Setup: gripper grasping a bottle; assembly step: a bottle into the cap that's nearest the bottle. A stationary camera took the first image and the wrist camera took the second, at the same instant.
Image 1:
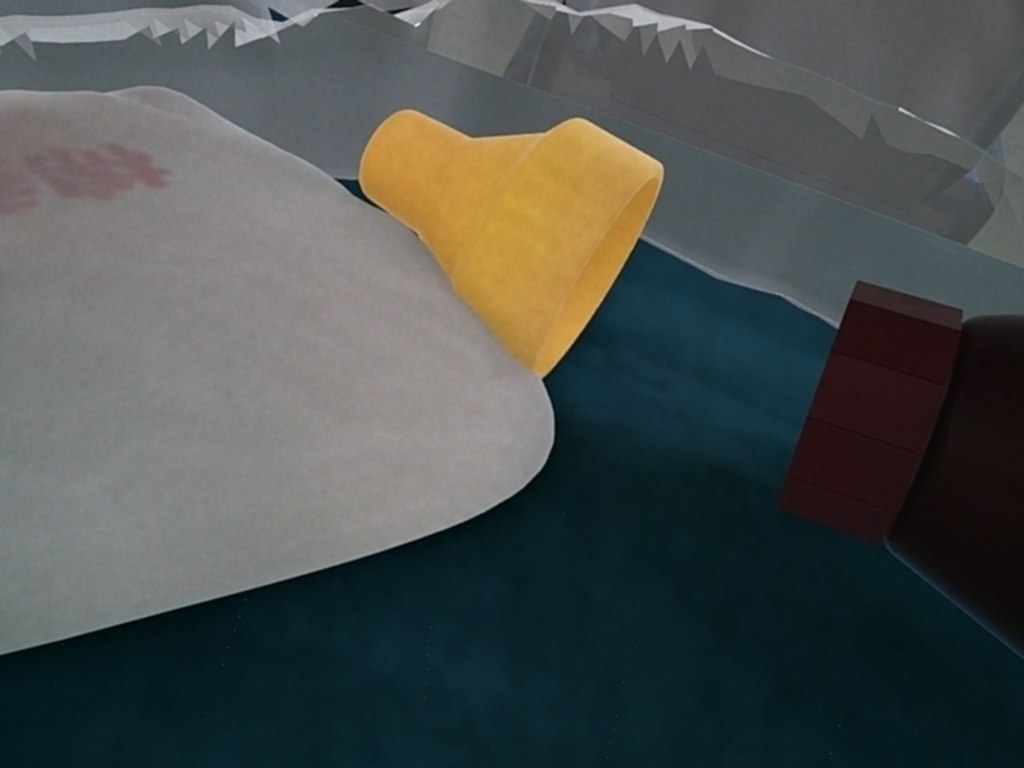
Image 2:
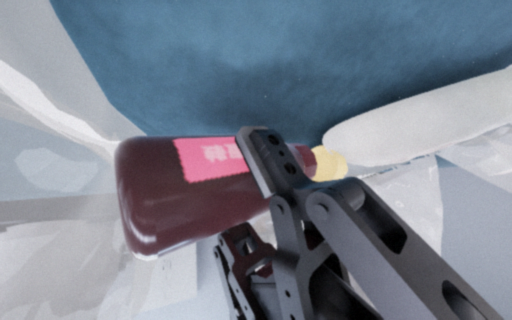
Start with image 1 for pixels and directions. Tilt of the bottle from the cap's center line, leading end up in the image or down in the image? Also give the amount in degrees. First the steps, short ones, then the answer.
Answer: Leading end at (816, 396)
20 mm back along its center line: (950, 440)
If it were straight, that would be at (933, 466)
The difference has a component of 30.8 px up in the image
At about 6.8 px/mm, that's 30.8 / 6.8 = 4.5 mm
Its tail end leans asin(4.5 / 20) = 13° that way, so its leading end points down in the image
Answer: Down, 13°

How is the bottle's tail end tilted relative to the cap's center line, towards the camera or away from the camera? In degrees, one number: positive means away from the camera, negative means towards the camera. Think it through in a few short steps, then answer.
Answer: If it were straight, the bottle would be seen about 96° from end-on
It's seen about 89° from end-on
Its tail end leans 96 - 89 = 7° towards the camera, so its leading end points away from the camera
Answer: -7

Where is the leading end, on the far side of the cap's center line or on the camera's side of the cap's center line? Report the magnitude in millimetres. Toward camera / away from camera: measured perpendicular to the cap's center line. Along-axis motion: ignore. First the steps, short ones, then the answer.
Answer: Image 1: leading end at (816, 396), cap at (598, 278)
Image 2: leading end at (298, 163), cap at (318, 165)
Let g be the gap along the axis, d the offset away from image 1's camera, and s the offset downward in image 1
s ≈ -1.8 mm
In image 1 it looks 38.2 mm out along the axis: 0.99 g + 0.14 d = 38.2
In image 2 it looks 16.9 mm out along the axis: 0.59 g + 0.81 d - 0.02 s = 16.9
Solving: g = 39.7 mm, d = -8.1 mm
Answer: Camera's side, 8.1 mm

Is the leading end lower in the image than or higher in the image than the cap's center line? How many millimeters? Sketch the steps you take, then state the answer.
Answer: Leading end at (816, 396), cap at (598, 278)
Gap along the axis ≈ 39.7 mm
Pushed straight in, it lands at (597, 265)
Its miss has a component of 10.9 px up in the image
Scale that way ≈ 6.12 px/mm
Offset = 10.9 / 6.12 = 1.8 mm
Answer: Higher, 1.8 mm
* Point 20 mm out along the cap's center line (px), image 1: (700, 340)
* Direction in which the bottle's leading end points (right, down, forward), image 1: [-0.90, -0.32, 0.31]
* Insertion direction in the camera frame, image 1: [-0.83, -0.53, 0.16]
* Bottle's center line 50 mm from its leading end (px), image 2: (255, 172)
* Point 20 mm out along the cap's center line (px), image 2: (306, 162)
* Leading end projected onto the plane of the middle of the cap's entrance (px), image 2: (325, 168)
